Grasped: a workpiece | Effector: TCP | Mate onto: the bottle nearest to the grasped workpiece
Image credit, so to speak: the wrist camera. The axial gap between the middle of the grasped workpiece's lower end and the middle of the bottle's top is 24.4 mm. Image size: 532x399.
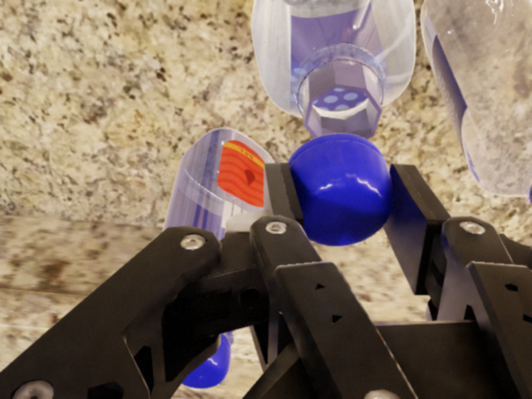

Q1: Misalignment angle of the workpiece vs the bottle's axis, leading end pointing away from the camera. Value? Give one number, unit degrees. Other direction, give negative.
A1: -5
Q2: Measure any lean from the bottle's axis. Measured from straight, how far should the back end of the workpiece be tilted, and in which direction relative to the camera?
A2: 5°, toward the camera
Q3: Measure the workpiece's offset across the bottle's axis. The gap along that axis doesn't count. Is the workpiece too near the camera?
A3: No
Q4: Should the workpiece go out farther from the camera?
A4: No
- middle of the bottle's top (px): (342, 118)
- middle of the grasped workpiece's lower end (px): (333, 170)
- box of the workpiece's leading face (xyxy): [284, 130, 384, 205]
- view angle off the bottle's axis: 33°
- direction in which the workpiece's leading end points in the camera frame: [-0.04, -0.71, 0.70]
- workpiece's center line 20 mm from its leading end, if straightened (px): (337, 213)
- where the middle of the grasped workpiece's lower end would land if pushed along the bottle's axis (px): (330, 125)
